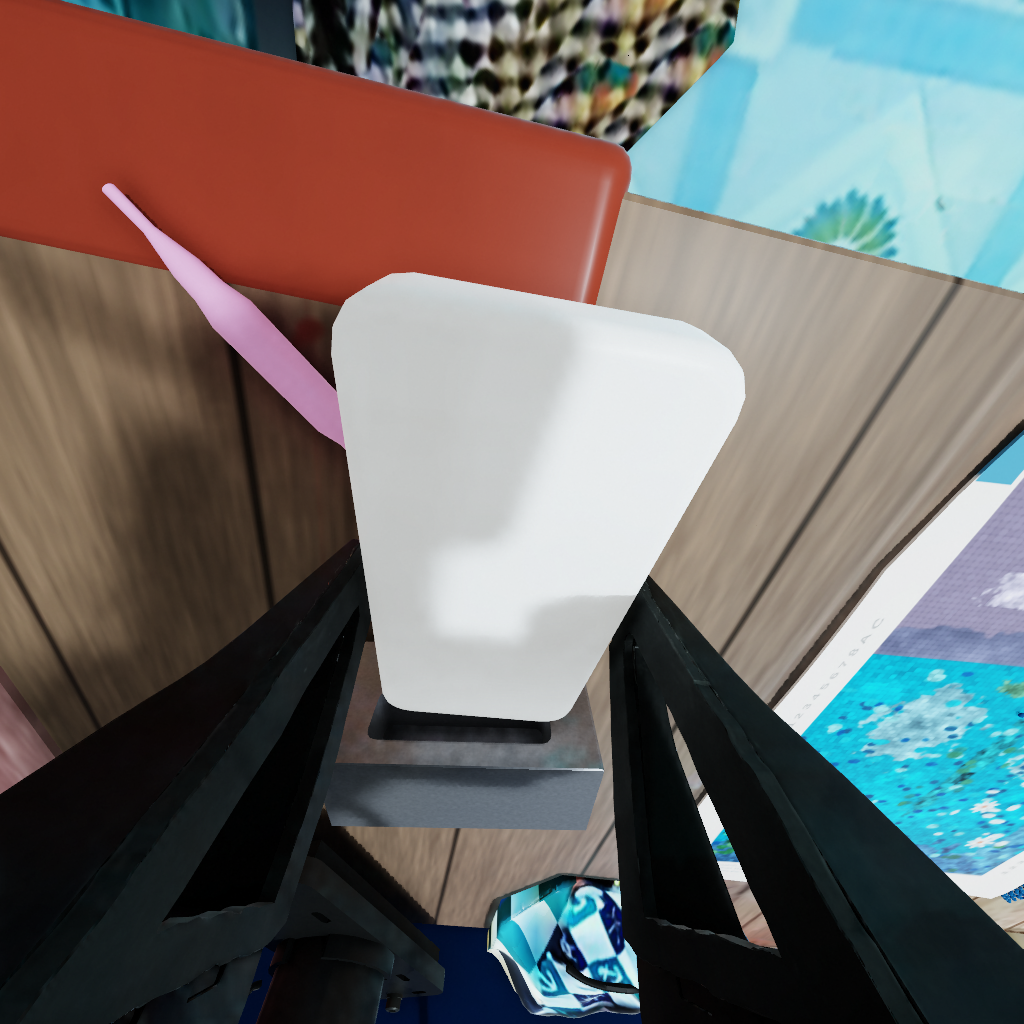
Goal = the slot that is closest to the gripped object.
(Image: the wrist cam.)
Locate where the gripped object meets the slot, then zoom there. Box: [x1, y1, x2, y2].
[170, 170, 750, 750]
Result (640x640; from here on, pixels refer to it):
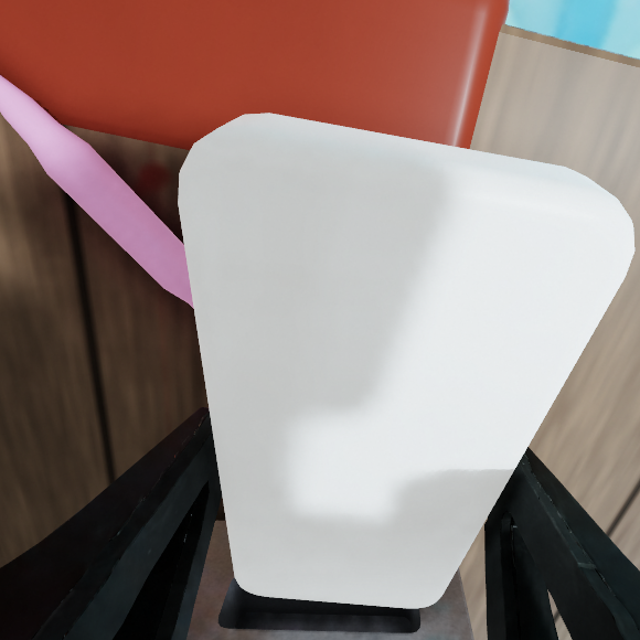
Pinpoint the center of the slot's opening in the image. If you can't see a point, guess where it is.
[322, 602]
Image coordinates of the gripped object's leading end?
[340, 577]
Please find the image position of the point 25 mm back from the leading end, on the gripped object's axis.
[349, 536]
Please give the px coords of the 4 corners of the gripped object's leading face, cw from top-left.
[263, 545], [419, 560], [422, 611], [250, 597]
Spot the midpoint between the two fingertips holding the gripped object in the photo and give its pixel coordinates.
[365, 445]
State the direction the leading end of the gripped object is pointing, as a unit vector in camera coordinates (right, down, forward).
[-0.15, 0.75, 0.64]
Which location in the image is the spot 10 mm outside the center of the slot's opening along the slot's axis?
[322, 581]
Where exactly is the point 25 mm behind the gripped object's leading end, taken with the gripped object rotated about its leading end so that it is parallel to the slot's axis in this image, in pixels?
[341, 518]
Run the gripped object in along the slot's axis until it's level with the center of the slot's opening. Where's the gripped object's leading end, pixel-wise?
[339, 594]
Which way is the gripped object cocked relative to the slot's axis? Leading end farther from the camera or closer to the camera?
farther
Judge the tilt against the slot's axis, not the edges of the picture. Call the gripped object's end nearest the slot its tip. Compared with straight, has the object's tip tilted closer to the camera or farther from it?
Farther from the camera.
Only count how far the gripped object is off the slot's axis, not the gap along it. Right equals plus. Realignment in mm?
-5.3 mm
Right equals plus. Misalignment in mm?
5.3 mm
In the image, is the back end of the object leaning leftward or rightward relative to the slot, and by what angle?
Rightward, 4°
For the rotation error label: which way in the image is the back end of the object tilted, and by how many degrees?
Right, 4°
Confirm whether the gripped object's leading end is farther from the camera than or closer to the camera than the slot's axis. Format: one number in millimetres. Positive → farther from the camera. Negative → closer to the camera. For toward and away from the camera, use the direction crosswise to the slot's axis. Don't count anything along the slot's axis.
2.4
